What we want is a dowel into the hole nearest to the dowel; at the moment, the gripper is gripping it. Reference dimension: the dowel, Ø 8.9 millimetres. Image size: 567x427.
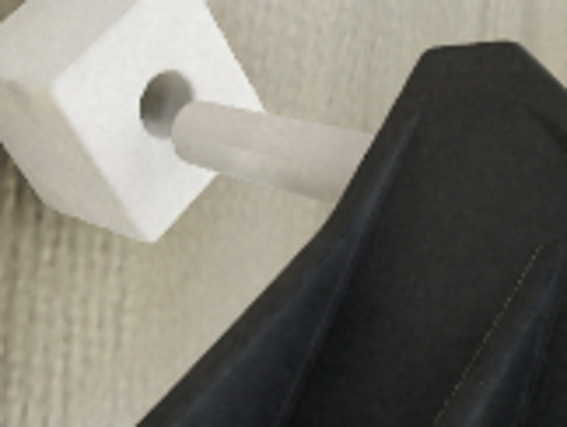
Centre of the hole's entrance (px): [170, 106]
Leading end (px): [195, 132]
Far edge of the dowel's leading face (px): [220, 137]
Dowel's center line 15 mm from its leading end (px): [273, 151]
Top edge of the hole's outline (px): [177, 70]
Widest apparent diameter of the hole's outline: 71 px
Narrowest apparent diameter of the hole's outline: 55 px
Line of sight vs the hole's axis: 40°
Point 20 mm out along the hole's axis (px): [267, 125]
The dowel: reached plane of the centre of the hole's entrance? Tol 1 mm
No
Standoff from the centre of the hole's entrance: 11 mm
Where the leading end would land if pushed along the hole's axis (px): [147, 121]
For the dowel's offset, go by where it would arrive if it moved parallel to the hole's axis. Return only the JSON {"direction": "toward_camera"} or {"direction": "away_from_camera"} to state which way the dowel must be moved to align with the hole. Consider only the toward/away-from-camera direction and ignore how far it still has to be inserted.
{"direction": "away_from_camera"}
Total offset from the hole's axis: 5 mm
